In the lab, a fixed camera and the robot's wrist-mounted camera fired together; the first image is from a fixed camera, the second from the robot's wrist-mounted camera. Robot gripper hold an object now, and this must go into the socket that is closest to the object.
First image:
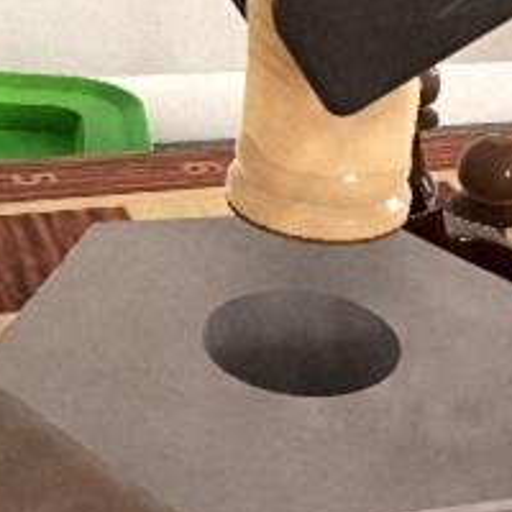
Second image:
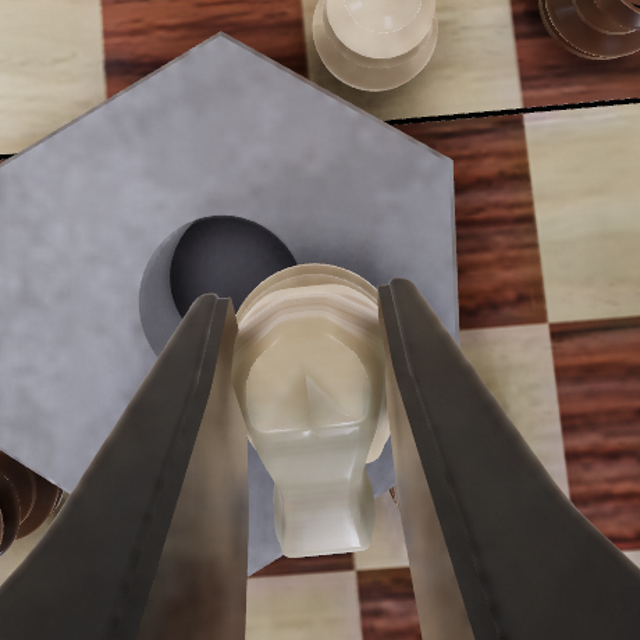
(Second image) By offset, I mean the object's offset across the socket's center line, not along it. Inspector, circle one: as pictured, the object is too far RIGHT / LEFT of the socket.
Right
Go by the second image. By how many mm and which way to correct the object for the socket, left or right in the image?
10.6 mm left
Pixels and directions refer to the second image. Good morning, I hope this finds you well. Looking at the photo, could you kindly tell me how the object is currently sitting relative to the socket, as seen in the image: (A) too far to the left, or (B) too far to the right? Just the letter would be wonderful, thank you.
B
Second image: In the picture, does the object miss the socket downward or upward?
It misses downward in the picture.
